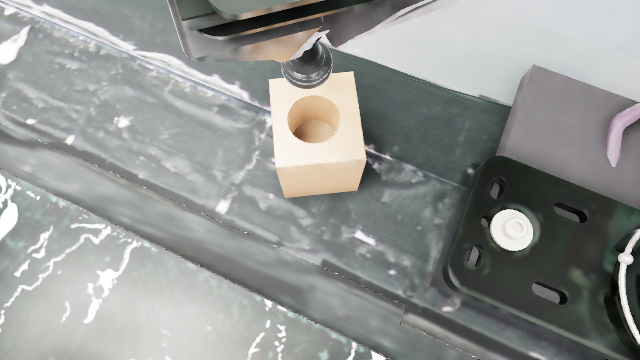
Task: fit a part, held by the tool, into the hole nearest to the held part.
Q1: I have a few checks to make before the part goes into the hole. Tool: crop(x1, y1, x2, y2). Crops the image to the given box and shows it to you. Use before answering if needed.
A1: crop(230, 0, 410, 180)
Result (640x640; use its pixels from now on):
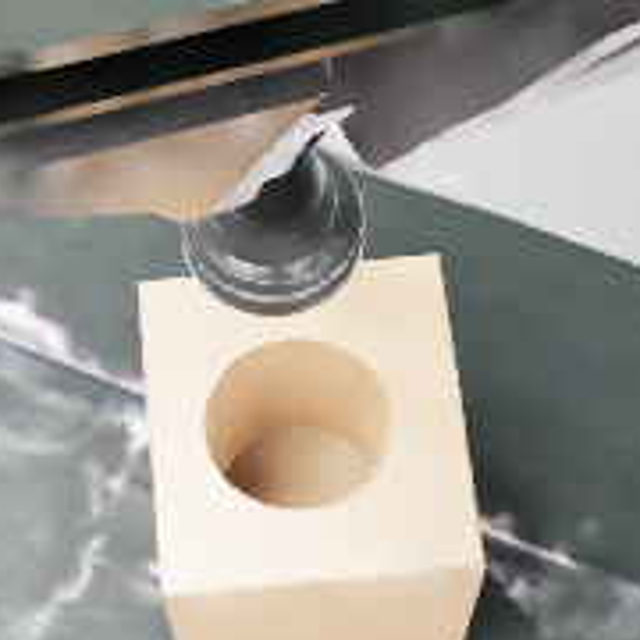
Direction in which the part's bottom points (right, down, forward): [-0.01, 0.25, 0.97]

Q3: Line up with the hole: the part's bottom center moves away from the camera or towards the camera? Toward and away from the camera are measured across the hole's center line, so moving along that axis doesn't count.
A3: Towards

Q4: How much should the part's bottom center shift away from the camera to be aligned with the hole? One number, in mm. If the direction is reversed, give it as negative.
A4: -8
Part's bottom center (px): x=273, y=237
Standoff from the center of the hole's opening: 29 mm
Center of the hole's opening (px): x=297, y=422

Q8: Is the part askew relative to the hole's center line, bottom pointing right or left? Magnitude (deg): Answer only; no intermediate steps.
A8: 1 degree left
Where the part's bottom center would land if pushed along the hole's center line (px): x=280, y=368
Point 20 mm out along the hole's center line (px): x=295, y=341
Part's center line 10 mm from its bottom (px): x=271, y=184
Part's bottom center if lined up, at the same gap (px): x=293, y=300
